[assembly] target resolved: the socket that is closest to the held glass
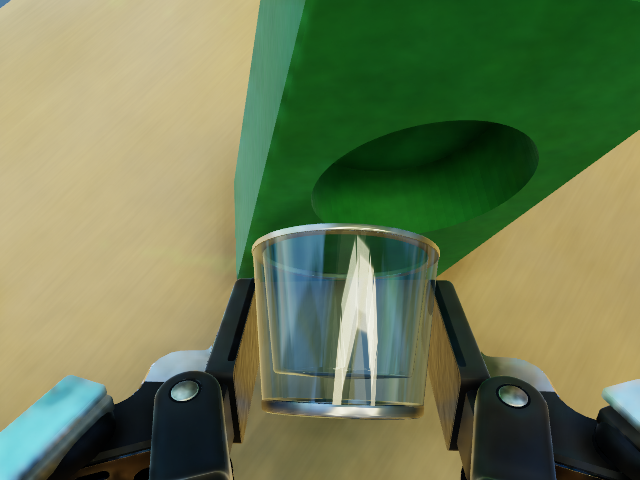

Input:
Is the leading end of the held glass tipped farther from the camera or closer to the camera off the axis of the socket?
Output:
closer

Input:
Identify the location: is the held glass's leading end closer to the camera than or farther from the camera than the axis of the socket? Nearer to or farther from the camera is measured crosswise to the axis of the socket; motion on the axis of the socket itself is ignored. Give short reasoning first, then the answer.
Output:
Leading end at (344, 253), socket at (420, 190)
Gap along the axis ≈ 8.1 mm
Pushed straight in, it lands at (341, 226)
Its miss has a component of 21.5 px farther from the camera
Scale that way ≈ 1.69 px/mm
Offset = 21.5 / 1.69 = 12.7 mm
Answer: farther

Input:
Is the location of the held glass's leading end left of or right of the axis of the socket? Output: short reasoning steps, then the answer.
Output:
Leading end at (344, 253), socket at (420, 190)
Gap along the axis ≈ 8.1 mm
Pushed straight in, it lands at (341, 226)
Its miss has a component of 84.2 px left
Scale that way ≈ 3.89 px/mm
Offset = 84.2 / 3.89 = 21.6 mm
Answer: left

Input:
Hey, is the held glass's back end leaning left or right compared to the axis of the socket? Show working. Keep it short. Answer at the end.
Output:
Leading end at (344, 253)
30 mm back along its center line: (342, 369)
If it were straight, that would be at (359, 368)
The difference has a component of 17.9 px left
At about 4.05 px/mm, that's 17.9 / 4.05 = 4.4 mm
Its back end leans asin(4.4 / 30) = 8° that way, so its leading end points right
Answer: left

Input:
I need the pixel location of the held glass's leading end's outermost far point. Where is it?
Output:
(355, 275)

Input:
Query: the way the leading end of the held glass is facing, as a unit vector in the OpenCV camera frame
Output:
[0.03, -0.95, 0.30]

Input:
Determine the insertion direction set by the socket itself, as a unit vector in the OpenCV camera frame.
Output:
[-0.10, -0.91, 0.39]
